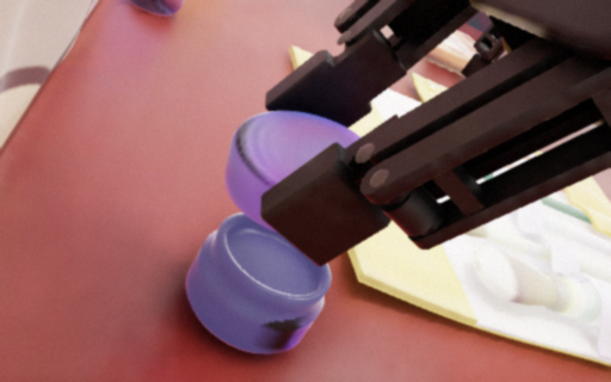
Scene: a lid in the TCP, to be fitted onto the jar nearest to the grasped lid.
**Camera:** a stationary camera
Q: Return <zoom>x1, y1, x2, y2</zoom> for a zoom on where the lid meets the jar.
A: <zoom>170, 80, 430, 340</zoom>
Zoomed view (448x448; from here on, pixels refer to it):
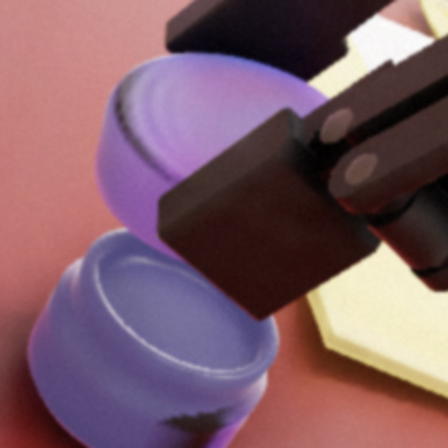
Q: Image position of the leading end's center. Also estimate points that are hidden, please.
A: (222, 185)
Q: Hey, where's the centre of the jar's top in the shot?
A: (184, 299)
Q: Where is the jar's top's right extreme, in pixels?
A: (278, 355)
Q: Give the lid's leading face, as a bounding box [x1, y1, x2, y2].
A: [94, 110, 346, 275]
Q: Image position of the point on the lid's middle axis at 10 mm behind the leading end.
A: (240, 126)
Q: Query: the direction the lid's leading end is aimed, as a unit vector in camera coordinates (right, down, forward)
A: [-0.24, 0.77, 0.59]
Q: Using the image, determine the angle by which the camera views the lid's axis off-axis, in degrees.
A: 54
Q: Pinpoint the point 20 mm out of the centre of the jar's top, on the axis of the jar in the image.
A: (248, 193)
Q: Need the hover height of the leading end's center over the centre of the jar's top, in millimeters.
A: 19.4
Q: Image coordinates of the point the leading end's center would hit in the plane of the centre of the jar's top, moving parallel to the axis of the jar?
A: (161, 289)
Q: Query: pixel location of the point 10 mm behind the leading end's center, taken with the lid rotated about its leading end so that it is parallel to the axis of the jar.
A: (256, 127)
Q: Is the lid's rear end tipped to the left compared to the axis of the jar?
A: yes
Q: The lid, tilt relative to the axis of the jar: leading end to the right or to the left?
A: right
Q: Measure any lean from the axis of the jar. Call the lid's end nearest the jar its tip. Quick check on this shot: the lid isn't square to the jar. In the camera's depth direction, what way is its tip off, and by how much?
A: Away from the camera, 10°
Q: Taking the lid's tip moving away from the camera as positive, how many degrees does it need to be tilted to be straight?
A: -10°
